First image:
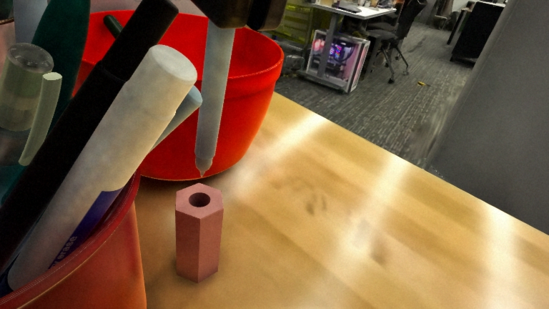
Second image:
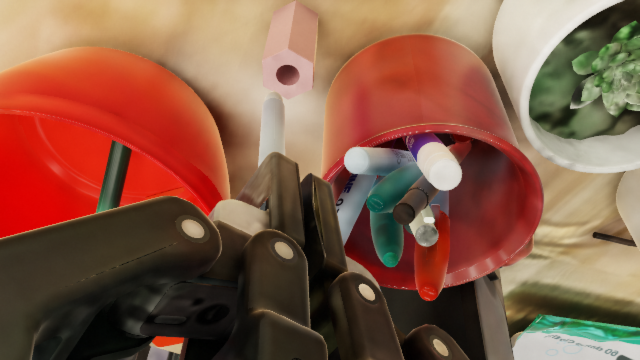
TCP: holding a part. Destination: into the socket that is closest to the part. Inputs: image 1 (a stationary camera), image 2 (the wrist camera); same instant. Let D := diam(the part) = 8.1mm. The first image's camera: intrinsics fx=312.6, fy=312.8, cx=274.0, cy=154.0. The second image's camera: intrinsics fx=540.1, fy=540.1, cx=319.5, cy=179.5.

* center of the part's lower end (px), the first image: (201, 176)
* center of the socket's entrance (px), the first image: (199, 199)
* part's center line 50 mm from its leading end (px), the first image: (215, 72)
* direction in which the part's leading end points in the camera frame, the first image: [-0.24, 0.73, 0.64]
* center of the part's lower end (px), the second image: (274, 90)
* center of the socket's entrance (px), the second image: (287, 75)
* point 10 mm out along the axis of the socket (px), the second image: (285, 88)
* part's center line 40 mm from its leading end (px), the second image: (272, 145)
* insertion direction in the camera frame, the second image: [0.04, -0.66, 0.75]
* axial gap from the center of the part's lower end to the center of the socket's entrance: 9.1 mm
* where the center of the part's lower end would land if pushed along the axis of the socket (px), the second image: (276, 78)
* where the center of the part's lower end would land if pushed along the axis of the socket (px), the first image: (201, 192)

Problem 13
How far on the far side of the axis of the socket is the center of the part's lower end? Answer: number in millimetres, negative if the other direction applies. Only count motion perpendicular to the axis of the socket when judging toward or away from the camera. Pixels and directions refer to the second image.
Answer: 2.4

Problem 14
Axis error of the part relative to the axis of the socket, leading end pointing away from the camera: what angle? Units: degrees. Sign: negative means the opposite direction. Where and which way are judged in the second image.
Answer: 7

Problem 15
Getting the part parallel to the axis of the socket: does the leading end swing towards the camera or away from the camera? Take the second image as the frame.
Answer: towards

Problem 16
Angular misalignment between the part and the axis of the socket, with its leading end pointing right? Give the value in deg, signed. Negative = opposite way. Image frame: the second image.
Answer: -4

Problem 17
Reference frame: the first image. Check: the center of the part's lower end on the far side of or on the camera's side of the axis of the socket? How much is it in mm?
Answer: far side, 4.8 mm
